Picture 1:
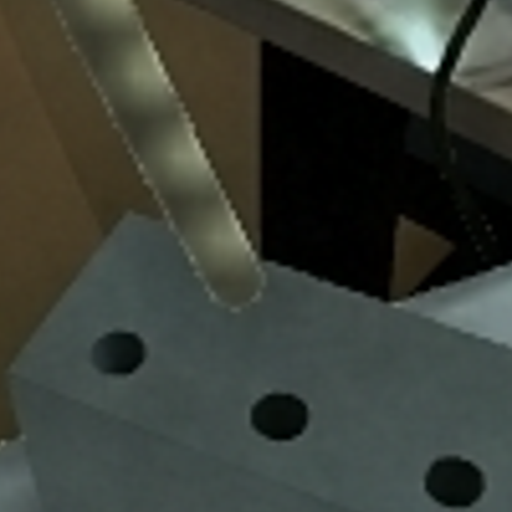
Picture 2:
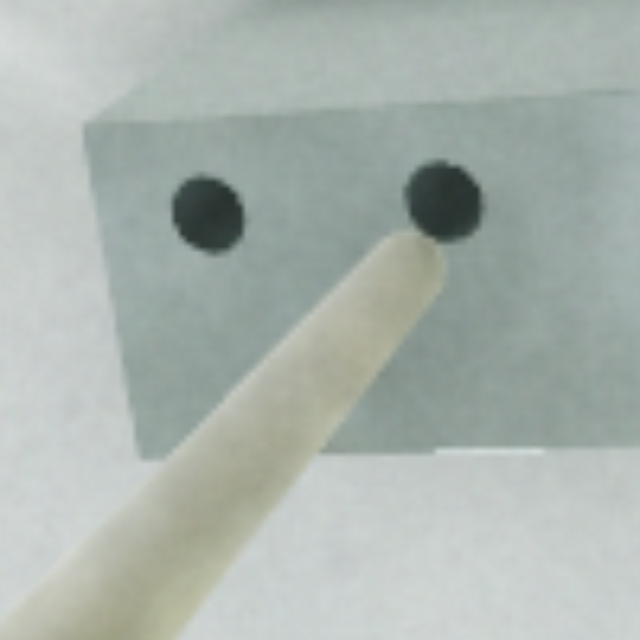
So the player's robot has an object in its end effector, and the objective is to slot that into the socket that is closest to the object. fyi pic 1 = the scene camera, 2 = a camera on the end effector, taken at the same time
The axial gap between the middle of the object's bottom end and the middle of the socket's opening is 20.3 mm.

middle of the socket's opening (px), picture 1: (280, 416)
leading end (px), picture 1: (241, 291)
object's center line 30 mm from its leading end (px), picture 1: (133, 86)
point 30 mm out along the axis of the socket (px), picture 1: (282, 232)
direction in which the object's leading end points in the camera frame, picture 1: [0.12, 0.55, 0.83]
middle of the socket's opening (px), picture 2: (444, 201)
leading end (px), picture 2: (410, 267)
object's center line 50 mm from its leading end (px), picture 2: (330, 353)
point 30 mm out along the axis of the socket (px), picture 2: (321, 322)
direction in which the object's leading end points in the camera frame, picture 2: [0.17, 0.11, 0.98]
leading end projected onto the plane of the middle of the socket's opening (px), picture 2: (488, 188)
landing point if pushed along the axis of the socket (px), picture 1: (244, 409)

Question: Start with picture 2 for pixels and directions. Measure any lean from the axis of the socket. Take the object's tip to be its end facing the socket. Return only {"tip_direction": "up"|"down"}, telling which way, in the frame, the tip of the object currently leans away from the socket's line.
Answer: {"tip_direction": "down"}

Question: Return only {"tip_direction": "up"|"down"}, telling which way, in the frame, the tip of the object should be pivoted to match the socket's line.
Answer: {"tip_direction": "up"}

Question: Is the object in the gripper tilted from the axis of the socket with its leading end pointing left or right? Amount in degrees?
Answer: left, 12 degrees

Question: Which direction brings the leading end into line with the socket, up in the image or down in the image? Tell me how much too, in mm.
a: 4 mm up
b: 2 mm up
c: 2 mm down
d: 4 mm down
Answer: c

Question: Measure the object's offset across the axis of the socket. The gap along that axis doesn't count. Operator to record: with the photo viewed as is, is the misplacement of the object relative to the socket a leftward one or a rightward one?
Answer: Rightward

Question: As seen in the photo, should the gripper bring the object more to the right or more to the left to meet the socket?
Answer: It should bring it more to the left.

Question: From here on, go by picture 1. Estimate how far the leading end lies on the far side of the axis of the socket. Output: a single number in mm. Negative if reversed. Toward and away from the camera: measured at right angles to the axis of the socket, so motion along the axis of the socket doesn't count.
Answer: 1
